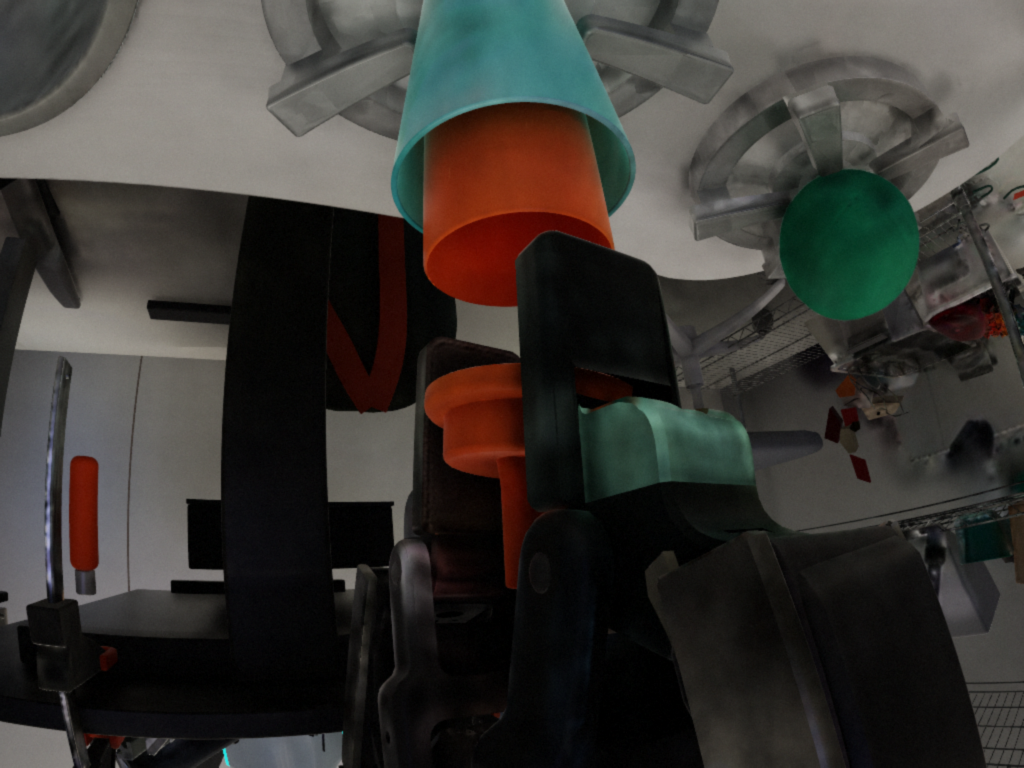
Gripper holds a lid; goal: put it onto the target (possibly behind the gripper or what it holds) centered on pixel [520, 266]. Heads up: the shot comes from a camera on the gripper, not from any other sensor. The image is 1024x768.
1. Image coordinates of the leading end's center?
(533, 402)
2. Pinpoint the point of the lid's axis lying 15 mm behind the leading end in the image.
(529, 493)
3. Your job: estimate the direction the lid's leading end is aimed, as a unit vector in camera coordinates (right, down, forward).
[0.05, -0.94, 0.33]
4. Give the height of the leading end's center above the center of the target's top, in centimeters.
2.60
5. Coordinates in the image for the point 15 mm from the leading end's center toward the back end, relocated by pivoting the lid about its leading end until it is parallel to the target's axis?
(543, 493)
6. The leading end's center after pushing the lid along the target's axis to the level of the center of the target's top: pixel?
(518, 265)
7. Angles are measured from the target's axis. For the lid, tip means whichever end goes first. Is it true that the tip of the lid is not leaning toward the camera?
Yes
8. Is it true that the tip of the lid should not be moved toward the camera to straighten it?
No
